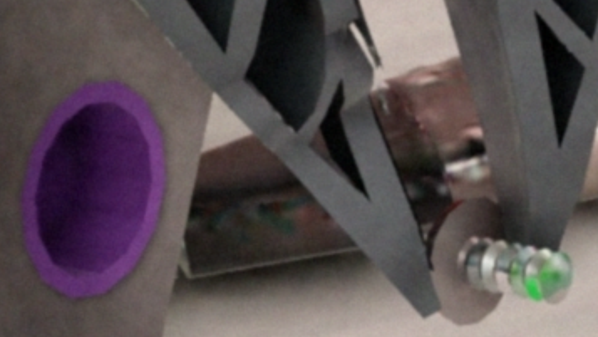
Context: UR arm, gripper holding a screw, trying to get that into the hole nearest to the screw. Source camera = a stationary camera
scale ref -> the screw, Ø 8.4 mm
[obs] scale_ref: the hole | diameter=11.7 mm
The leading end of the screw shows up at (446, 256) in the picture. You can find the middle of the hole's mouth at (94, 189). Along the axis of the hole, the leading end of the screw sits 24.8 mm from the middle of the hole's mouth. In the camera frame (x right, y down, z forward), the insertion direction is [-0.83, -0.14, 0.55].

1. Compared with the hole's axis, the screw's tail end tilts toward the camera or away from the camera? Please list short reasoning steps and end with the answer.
If it were straight, the screw would be seen about 54° from end-on
It's seen about 51° from end-on
Its tail end leans 54 - 51 = 3° toward the camera, so its leading end points away from the camera
Final answer: toward
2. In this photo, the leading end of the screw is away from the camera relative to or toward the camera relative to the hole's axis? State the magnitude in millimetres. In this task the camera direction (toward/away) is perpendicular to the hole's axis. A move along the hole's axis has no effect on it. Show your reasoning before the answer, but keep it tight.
Leading end at (446, 256), hole at (94, 189)
Gap along the axis ≈ 24.8 mm
Pushed straight in, it lands at (145, 197)
Its miss has a component of 51.5 px away from the camera
Scale that way ≈ 9.62 px/mm
Offset = 51.5 / 9.62 = 5.4 mm
Final answer: away, 5.4 mm
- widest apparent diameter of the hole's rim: 180 px
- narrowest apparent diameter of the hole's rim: 111 px
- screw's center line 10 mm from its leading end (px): (566, 280)
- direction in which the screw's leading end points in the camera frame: [-0.79, -0.14, 0.59]
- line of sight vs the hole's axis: 51°
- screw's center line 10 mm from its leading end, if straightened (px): (572, 280)
